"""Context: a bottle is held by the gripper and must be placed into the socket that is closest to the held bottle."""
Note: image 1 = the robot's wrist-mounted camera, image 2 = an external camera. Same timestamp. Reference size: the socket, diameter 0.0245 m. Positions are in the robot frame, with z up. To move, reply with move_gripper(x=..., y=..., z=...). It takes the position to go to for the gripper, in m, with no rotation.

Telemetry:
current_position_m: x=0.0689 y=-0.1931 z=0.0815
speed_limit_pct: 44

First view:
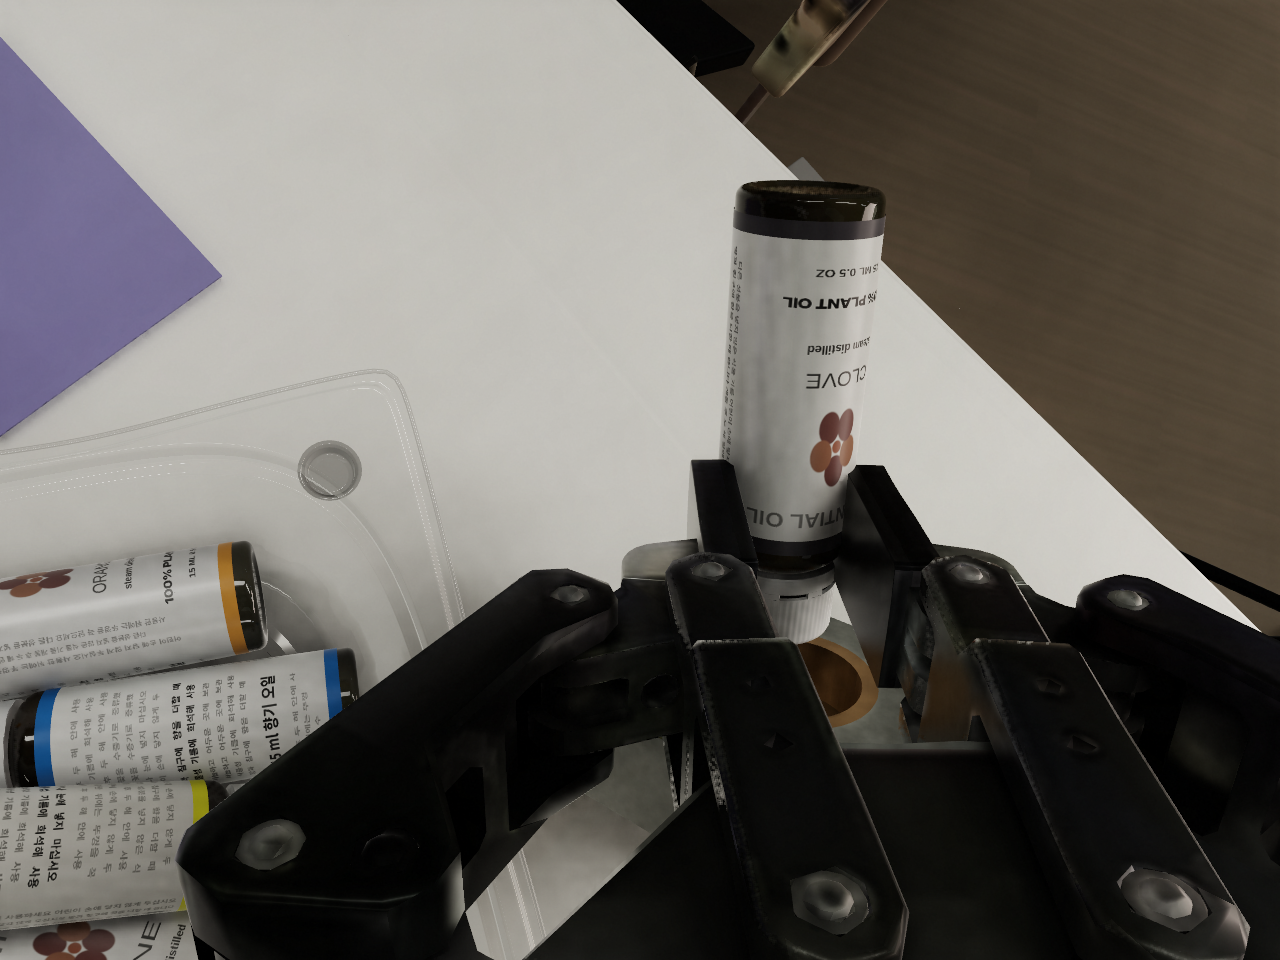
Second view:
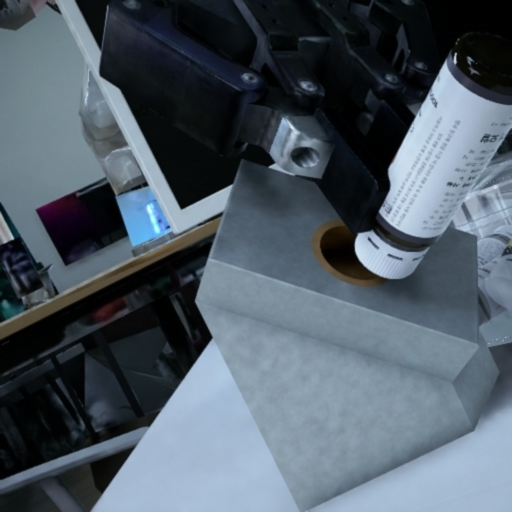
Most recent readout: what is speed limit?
44%
